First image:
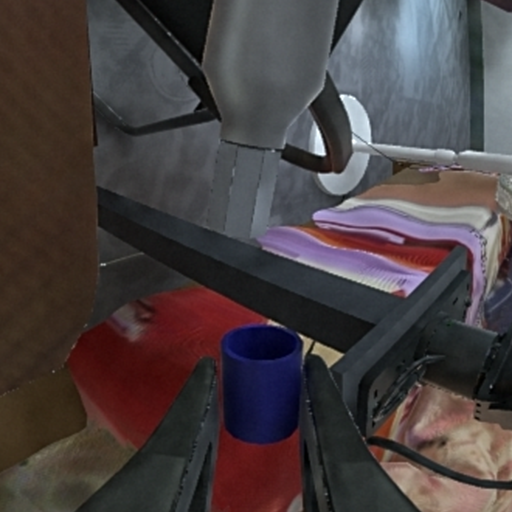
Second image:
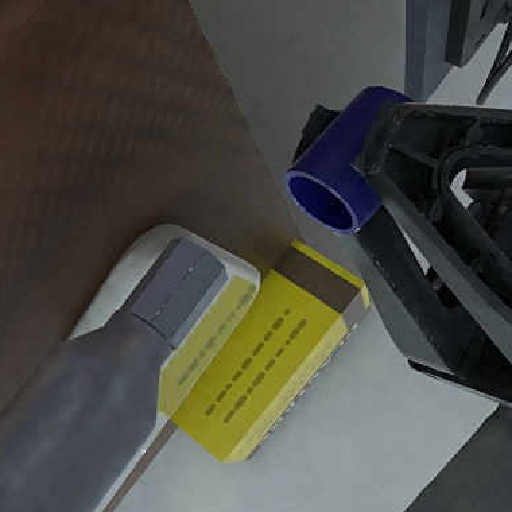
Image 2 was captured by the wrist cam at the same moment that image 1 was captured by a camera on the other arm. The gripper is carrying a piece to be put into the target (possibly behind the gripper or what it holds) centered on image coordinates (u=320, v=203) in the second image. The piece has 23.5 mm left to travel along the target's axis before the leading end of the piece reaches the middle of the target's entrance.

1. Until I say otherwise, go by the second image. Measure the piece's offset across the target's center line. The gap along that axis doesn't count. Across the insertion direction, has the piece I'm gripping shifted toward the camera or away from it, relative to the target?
It has shifted away from the camera.

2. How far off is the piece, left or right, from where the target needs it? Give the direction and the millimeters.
10.1 mm left

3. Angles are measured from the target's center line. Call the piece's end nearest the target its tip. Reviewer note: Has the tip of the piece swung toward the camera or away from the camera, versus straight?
The tip has swung 7° away from the camera.

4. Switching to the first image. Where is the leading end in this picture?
(236, 227)

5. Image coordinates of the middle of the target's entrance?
(262, 342)

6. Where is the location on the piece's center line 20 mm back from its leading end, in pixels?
(251, 136)

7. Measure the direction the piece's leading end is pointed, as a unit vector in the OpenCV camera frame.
[-0.18, 0.97, 0.16]

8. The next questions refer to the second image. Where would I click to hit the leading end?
(199, 259)

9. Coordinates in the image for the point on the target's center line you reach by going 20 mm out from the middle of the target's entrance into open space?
(251, 277)

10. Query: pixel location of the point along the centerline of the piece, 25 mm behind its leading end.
(126, 357)

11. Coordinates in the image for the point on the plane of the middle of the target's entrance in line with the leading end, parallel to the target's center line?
(278, 173)

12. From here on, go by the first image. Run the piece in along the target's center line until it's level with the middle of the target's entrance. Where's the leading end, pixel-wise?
(236, 325)
